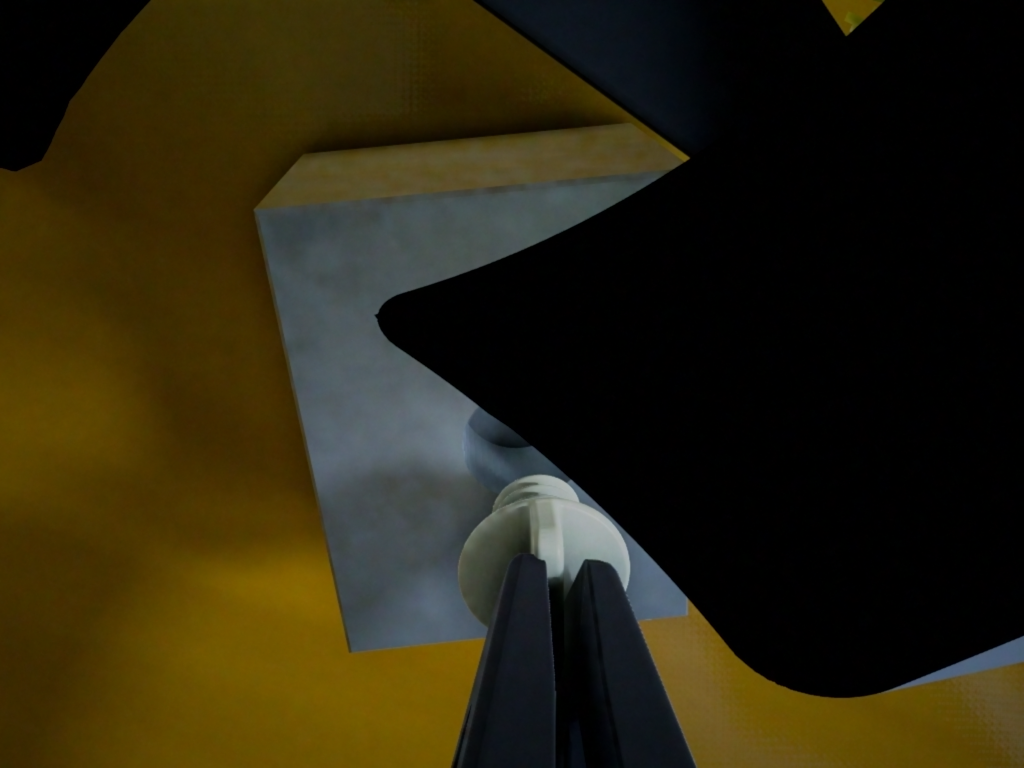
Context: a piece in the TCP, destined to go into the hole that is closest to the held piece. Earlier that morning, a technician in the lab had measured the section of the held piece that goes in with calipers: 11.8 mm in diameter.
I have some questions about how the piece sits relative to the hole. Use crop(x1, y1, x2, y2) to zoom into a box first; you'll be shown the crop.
crop(390, 300, 780, 690)
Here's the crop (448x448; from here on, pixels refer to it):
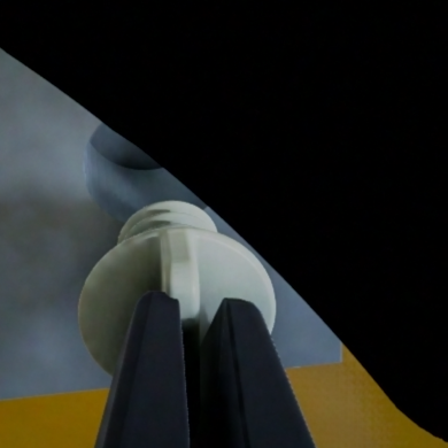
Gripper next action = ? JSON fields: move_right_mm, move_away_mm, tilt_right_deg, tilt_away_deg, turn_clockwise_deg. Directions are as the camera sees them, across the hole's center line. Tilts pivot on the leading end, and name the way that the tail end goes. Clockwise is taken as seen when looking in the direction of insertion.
{"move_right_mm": 0.0, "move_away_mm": -7.9, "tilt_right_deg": 1, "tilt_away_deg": 3, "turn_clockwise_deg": 0}
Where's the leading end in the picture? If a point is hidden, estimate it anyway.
(168, 238)
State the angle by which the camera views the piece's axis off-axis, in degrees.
31°
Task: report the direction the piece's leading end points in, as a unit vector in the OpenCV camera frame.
[-0.05, -0.39, 0.92]
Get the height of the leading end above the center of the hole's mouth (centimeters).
0.35 cm
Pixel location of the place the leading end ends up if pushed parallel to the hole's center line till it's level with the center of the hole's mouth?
(165, 221)
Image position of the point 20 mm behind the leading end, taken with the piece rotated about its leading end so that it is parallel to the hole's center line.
(187, 351)
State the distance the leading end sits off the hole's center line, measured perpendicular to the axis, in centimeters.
0.79 cm
